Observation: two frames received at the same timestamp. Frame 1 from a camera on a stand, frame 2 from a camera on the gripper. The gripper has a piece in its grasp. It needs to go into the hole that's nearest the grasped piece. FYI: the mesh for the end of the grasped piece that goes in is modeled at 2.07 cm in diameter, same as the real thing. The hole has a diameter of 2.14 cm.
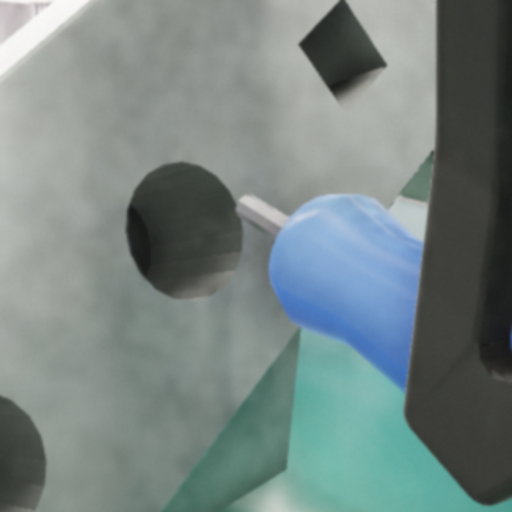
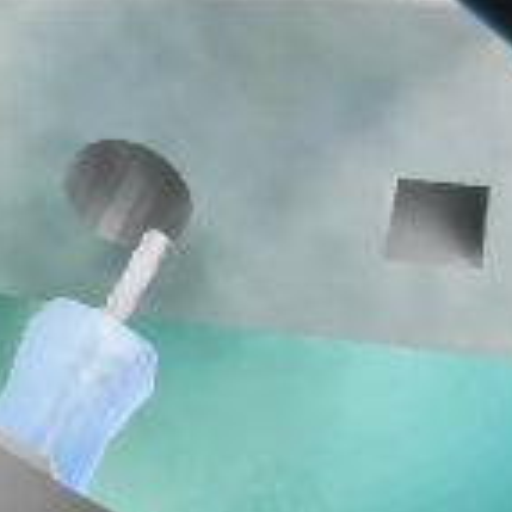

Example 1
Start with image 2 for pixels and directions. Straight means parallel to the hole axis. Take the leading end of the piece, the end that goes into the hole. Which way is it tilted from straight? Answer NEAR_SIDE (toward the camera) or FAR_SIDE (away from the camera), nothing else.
NEAR_SIDE
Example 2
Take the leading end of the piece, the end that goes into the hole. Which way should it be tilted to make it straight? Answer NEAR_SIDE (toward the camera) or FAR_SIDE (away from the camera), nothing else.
FAR_SIDE
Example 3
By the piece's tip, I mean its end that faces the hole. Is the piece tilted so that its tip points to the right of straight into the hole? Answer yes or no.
yes
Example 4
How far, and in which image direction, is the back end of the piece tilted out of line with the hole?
2° to the left
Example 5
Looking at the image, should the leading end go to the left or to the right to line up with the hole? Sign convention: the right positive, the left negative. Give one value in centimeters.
-0.72
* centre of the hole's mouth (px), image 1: [187, 231]
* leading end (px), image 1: [245, 206]
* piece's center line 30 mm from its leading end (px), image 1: [383, 292]
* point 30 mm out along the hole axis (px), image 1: [316, 204]
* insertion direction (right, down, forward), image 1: [-0.62, 0.10, 0.78]
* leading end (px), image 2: [158, 236]
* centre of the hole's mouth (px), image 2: [126, 196]
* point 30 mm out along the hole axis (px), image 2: [53, 327]
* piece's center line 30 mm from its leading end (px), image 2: [58, 409]
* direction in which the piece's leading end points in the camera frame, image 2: [0.50, -0.83, 0.25]
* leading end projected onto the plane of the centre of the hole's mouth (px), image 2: [171, 210]
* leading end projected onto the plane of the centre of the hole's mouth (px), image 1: [221, 211]
